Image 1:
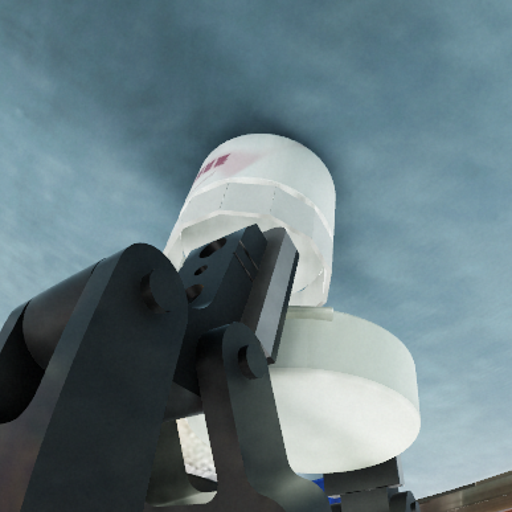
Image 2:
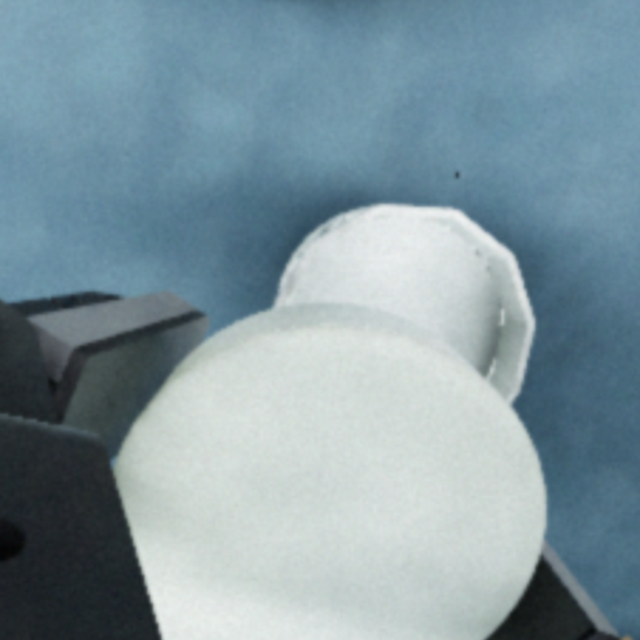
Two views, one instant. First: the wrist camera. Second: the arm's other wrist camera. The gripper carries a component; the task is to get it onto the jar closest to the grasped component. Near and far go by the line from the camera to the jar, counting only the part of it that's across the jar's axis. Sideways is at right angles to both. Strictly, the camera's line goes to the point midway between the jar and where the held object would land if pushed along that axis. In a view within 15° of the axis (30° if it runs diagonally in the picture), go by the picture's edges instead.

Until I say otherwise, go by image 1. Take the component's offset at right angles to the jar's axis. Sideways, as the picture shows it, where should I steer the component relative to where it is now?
Further left
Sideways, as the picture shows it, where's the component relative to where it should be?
Too far right
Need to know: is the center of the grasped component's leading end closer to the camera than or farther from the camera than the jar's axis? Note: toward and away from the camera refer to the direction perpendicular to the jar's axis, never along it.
closer
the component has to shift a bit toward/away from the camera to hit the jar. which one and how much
away, 5 mm
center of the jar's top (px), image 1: [245, 278]
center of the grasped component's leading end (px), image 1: [305, 376]
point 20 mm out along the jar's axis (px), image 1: [233, 331]
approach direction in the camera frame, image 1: [0.05, -0.73, 0.68]
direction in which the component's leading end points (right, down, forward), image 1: [0.03, -0.72, 0.69]
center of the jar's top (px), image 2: [401, 353]
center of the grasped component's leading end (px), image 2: [323, 490]
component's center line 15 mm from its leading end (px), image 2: [327, 546]
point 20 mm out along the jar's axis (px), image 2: [422, 381]
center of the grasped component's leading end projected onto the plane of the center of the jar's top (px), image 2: [315, 415]
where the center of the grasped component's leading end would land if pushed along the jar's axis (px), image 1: [314, 277]
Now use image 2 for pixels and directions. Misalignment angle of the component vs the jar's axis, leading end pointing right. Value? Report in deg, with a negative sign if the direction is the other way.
1.0
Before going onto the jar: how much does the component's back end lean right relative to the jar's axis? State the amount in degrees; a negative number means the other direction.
-1.0
